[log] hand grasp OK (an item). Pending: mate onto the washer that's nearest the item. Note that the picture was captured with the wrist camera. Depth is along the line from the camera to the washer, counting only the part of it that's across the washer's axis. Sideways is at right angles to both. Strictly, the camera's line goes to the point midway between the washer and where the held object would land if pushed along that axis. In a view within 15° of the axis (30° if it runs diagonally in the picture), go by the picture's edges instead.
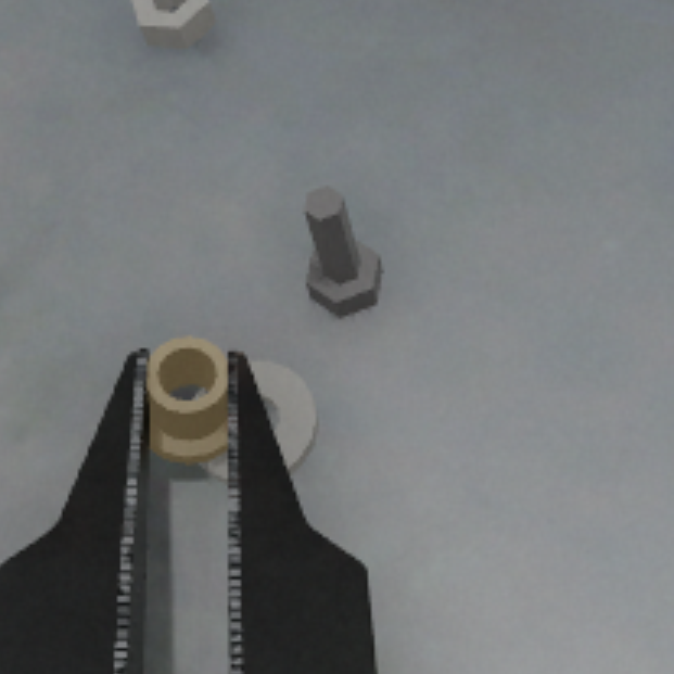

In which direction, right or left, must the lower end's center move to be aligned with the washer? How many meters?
right, 0.0061 m
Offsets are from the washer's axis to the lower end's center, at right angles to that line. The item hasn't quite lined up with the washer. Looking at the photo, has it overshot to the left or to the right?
It has overshot to the left.
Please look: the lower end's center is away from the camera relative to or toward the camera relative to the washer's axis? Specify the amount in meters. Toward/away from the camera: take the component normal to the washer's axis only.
away, 0.0038 m
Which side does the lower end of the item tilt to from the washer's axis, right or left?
left
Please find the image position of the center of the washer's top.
(251, 419)
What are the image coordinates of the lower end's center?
(190, 410)
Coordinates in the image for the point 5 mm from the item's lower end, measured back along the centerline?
(188, 390)
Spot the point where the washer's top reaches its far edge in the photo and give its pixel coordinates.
(224, 367)
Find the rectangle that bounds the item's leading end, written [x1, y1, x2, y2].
[133, 360, 246, 463]
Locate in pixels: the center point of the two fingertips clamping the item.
(188, 348)
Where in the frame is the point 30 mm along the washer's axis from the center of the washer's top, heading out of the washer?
(194, 294)
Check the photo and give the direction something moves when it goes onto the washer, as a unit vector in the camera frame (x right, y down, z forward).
[0.22, 0.63, 0.75]
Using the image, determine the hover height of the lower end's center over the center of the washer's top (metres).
0.0020 m
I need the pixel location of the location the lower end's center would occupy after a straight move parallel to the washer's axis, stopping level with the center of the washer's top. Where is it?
(194, 417)
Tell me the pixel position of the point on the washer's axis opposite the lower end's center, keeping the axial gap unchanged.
(247, 412)
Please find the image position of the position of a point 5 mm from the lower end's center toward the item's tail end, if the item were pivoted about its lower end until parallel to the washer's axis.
(180, 391)
